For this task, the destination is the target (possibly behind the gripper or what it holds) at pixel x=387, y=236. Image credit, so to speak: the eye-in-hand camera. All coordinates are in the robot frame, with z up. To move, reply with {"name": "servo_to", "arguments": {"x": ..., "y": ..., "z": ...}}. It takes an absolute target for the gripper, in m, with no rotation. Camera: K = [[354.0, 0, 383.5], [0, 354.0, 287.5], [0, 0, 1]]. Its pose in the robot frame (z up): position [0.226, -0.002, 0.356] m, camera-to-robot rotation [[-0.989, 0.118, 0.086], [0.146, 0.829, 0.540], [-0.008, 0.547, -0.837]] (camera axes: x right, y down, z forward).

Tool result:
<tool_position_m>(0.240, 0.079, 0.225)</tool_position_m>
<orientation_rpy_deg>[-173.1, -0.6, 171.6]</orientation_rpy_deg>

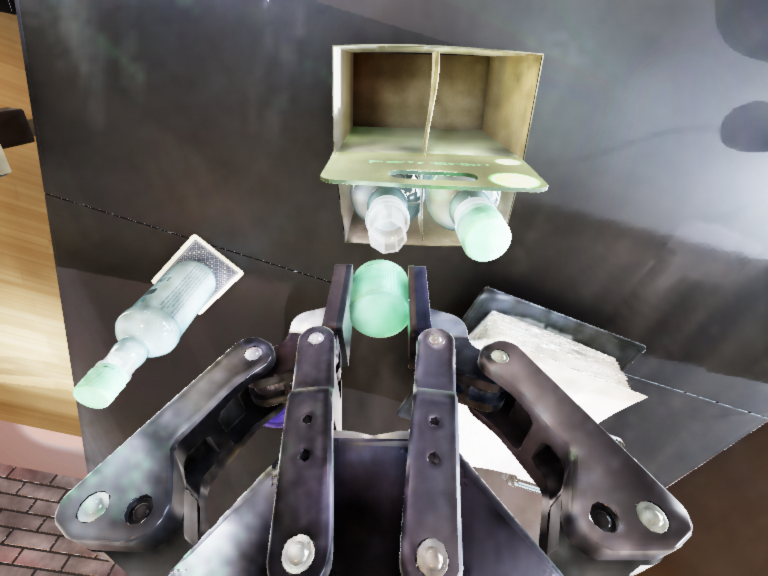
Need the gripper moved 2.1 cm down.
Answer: {"name": "servo_to", "arguments": {"x": 0.240, "y": 0.079, "z": 0.204}}
